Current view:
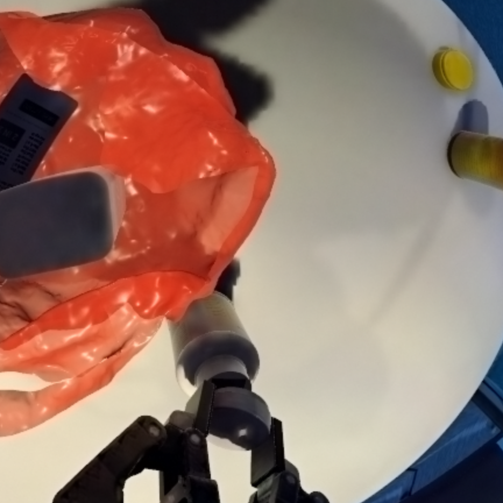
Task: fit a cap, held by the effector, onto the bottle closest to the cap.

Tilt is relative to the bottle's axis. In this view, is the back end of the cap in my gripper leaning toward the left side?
Yes
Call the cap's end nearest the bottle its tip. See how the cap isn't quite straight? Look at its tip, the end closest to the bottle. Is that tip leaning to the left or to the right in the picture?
Right
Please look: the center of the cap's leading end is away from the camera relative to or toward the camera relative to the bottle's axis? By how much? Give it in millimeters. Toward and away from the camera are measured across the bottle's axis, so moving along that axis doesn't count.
away, 0.9 mm
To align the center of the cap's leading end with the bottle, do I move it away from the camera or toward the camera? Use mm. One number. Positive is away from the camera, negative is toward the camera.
-0.9
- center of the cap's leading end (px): [237, 409]
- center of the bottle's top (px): [226, 392]
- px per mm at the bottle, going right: 1.7
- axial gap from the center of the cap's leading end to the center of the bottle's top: 14.8 mm
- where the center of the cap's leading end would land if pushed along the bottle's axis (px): [230, 392]
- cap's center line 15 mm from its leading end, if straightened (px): [244, 428]
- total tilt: 24.5 deg
